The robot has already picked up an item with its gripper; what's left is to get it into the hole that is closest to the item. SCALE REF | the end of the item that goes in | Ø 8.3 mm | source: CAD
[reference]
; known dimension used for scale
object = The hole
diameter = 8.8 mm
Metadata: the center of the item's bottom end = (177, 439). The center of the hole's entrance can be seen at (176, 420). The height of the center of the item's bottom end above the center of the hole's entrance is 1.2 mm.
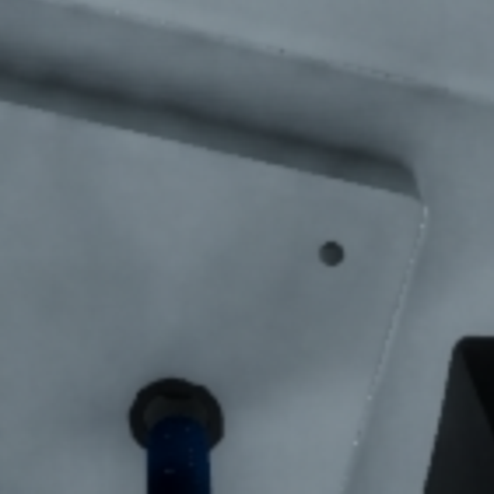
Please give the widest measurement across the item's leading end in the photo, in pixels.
62
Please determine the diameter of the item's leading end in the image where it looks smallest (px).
55
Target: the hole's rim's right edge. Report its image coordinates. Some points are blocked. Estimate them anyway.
(209, 421)
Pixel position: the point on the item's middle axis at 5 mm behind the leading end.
(177, 465)
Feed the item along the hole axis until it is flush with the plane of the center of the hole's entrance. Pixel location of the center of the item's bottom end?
(177, 433)
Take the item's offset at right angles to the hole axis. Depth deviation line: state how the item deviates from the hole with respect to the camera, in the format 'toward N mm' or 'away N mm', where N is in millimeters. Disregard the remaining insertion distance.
away 2 mm
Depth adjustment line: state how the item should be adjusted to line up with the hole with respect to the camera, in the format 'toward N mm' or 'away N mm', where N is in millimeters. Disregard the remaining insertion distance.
toward 2 mm
